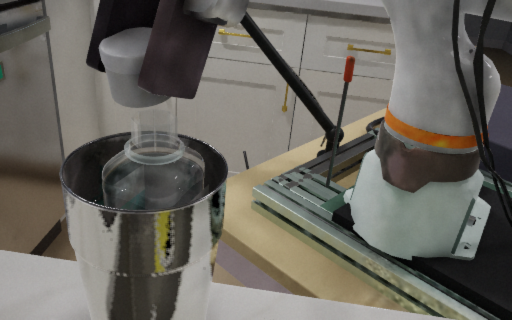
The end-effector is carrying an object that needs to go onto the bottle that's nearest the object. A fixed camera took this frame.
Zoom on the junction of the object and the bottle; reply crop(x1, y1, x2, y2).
crop(20, 20, 210, 210)
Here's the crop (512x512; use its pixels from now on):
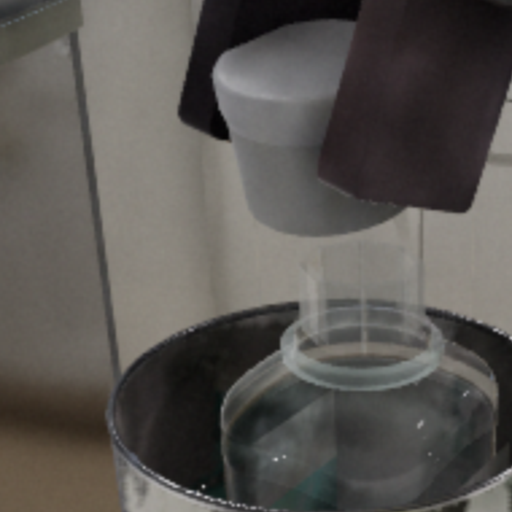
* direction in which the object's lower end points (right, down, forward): [0.02, 0.76, 0.65]
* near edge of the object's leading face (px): (339, 236)
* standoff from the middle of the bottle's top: 15 mm
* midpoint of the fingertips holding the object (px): (322, 172)
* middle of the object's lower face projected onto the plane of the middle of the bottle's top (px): (339, 291)
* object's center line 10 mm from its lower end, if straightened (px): (334, 116)

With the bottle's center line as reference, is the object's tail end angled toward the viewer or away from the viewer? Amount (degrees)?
10.5° toward

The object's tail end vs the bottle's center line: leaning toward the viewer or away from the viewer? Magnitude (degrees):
10.5° toward

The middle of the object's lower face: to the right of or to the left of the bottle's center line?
left

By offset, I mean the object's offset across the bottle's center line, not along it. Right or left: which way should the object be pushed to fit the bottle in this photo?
It should be pushed to the right.
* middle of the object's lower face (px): (336, 190)
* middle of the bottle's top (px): (362, 262)
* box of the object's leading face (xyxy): [247, 147, 423, 238]

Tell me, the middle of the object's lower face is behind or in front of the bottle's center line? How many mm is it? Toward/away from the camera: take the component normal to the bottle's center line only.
10 mm in front
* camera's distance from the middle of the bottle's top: 17.9 cm

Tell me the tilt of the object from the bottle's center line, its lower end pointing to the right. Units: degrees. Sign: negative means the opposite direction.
9.1

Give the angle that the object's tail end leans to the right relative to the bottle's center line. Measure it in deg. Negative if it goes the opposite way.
-9.1
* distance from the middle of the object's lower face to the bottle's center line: 11 mm
